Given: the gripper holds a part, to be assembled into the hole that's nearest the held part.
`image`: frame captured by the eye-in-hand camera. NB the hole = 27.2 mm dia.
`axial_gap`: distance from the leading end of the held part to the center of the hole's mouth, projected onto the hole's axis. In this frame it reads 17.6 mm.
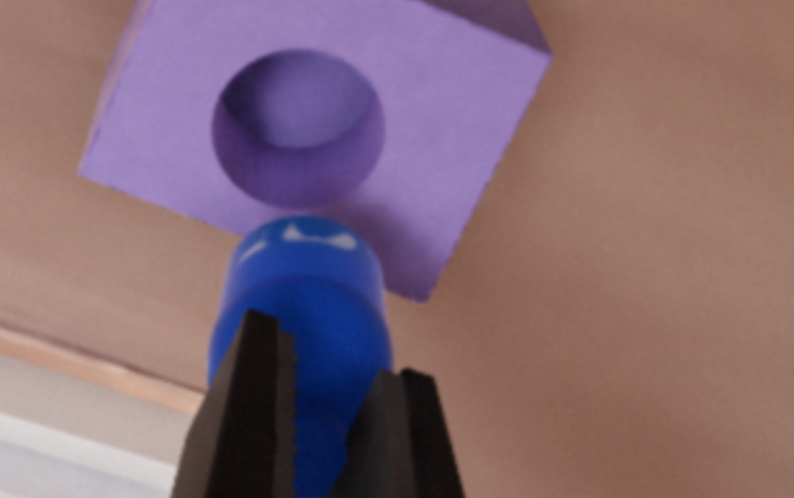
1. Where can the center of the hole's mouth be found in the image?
[298, 130]
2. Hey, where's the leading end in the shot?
[303, 280]
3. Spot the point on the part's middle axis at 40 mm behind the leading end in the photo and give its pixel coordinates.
[296, 460]
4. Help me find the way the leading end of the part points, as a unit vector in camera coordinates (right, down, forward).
[-0.02, -0.42, 0.91]
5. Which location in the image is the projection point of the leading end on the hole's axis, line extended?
[300, 178]
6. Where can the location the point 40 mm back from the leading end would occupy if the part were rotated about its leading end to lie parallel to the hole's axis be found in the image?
[309, 435]
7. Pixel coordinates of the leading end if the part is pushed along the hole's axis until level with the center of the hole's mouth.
[301, 227]
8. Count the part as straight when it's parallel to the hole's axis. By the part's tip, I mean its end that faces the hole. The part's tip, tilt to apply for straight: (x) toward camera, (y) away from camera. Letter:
y
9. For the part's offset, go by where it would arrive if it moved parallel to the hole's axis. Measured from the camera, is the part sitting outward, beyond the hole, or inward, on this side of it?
Outward
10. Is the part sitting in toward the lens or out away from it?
out
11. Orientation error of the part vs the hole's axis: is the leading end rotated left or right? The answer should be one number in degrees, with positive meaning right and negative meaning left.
2
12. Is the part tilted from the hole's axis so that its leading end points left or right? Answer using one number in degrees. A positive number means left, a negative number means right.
-2
